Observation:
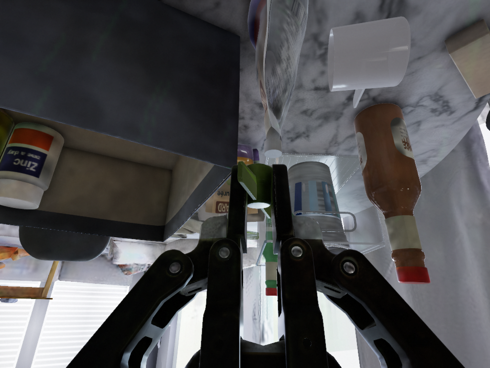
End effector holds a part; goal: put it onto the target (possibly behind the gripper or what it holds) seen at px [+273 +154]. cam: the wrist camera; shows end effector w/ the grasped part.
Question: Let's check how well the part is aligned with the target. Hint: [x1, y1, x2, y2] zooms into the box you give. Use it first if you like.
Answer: [190, 120, 300, 230]
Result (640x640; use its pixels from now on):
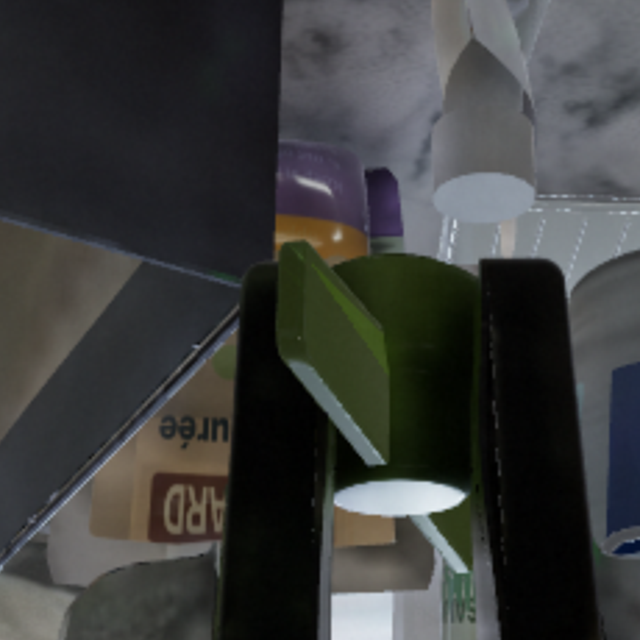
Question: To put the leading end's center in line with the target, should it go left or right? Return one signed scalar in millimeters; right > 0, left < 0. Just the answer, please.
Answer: 8.6
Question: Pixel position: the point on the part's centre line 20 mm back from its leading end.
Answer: x=394, y=493
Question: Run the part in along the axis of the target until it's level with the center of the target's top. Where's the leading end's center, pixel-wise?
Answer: x=393, y=179
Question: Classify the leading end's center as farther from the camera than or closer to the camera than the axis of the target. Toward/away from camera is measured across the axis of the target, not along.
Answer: Closer
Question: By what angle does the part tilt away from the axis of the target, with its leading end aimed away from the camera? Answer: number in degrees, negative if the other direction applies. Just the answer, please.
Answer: -2
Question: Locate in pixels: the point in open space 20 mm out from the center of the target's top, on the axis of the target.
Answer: x=487, y=393
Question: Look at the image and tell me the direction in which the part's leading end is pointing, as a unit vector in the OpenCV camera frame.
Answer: [0.01, -0.93, 0.36]
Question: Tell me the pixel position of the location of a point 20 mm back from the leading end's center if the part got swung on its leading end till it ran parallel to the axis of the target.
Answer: x=390, y=491
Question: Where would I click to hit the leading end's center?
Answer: x=392, y=282
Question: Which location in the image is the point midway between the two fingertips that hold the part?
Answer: x=395, y=327
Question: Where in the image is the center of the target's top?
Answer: x=484, y=199
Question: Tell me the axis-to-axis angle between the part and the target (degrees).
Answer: 2°
